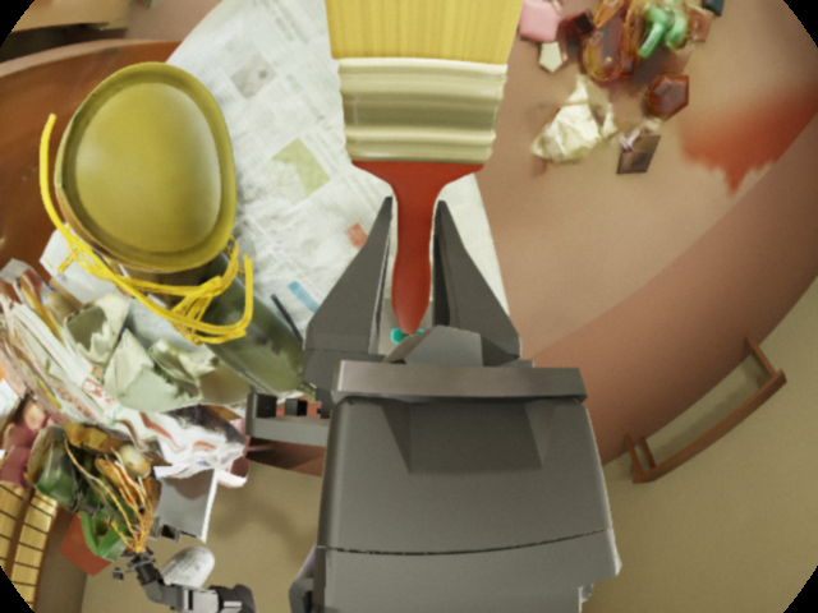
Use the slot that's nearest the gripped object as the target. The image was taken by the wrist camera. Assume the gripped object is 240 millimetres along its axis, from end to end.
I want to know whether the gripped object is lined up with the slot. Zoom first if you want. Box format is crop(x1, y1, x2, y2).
crop(340, 240, 470, 370)
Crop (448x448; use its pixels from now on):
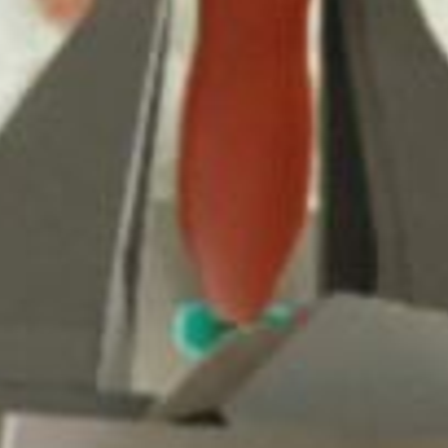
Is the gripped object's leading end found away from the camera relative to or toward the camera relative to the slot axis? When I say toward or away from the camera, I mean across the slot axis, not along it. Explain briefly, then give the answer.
Leading end at (235, 316), slot at (236, 330)
Gap along the axis ≈ 10.9 mm
Pushed straight in, it lands at (229, 338)
Its miss has a component of 9.3 px toward the camera
Scale that way ≈ 4.16 px/mm
Offset = 9.3 / 4.16 = 2.2 mm
Answer: toward
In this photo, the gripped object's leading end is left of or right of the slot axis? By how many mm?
left, 1.0 mm
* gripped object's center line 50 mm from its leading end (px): (243, 174)
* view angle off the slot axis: 27°
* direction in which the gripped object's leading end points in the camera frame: [-0.03, 0.55, 0.84]
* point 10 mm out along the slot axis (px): (242, 310)
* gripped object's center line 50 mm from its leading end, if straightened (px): (269, 183)
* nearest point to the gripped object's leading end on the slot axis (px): (242, 308)
